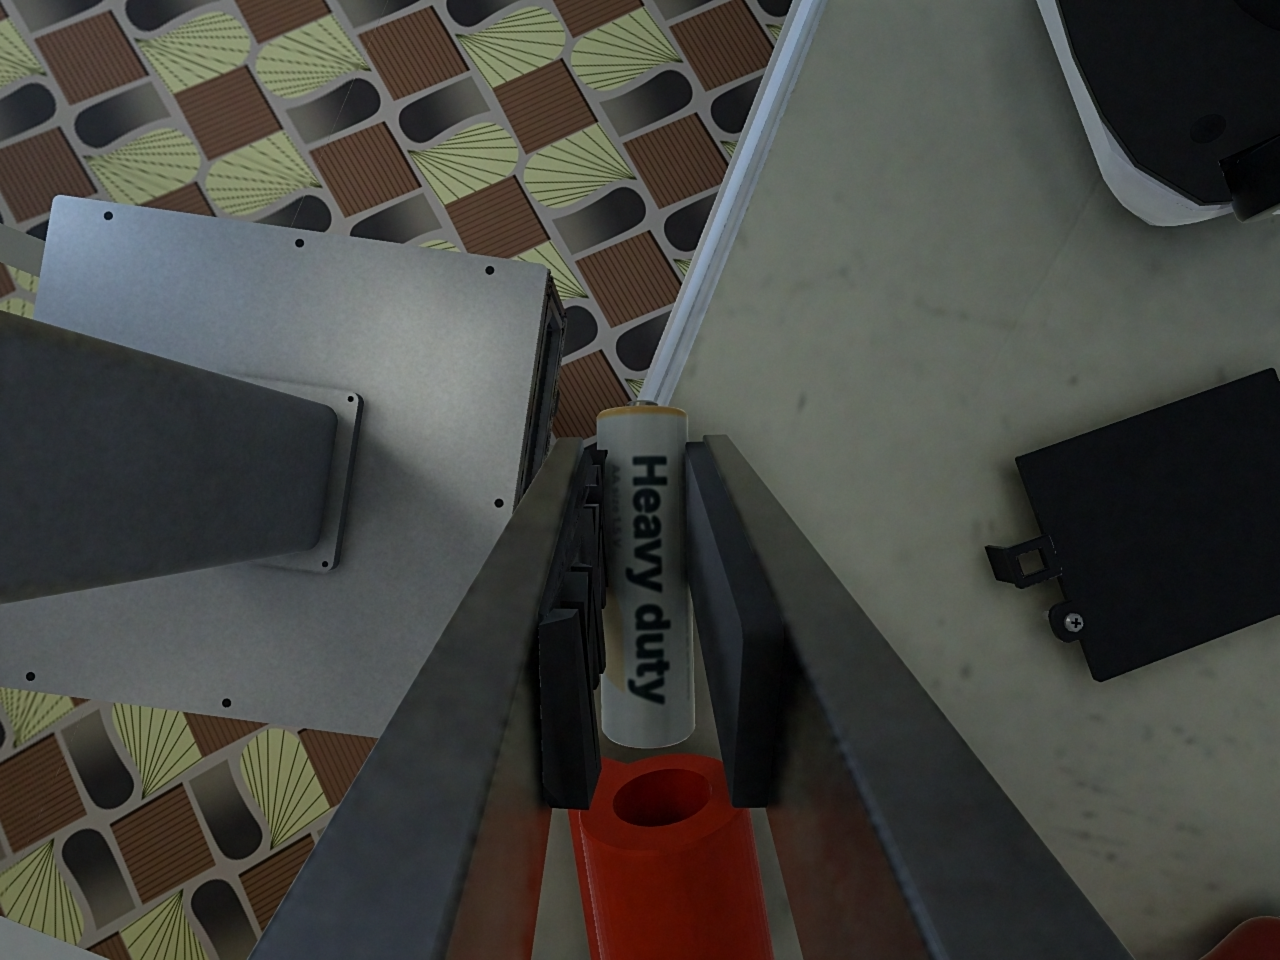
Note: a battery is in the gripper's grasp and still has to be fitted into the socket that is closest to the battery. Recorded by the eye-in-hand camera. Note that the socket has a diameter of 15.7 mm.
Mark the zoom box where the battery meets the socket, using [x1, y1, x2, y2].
[450, 400, 1000, 950]
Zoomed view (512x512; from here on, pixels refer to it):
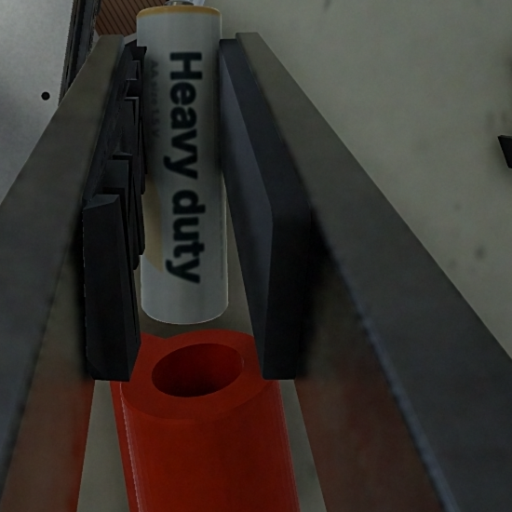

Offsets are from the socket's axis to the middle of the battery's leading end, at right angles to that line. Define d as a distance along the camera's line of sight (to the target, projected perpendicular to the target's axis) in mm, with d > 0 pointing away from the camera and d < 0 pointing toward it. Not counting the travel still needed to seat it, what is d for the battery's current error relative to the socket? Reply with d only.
-3

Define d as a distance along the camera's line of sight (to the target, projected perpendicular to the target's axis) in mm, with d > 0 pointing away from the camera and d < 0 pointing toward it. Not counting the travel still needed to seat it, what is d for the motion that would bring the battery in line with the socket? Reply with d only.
3

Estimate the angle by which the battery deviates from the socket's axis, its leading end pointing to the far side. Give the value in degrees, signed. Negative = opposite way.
-1

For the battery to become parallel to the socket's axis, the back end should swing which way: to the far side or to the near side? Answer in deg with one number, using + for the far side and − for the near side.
-1

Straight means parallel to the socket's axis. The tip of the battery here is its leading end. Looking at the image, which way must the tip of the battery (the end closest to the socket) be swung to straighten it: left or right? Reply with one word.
right

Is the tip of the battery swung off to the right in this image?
No.
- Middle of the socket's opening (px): x=197, y=367
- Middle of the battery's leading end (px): x=184, y=308
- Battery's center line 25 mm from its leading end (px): x=181, y=154
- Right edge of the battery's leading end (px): x=227, y=306
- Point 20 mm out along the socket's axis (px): x=178, y=249
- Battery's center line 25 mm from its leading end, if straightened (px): x=160, y=157
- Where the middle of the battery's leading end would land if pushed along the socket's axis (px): x=195, y=377
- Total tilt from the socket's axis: 8°
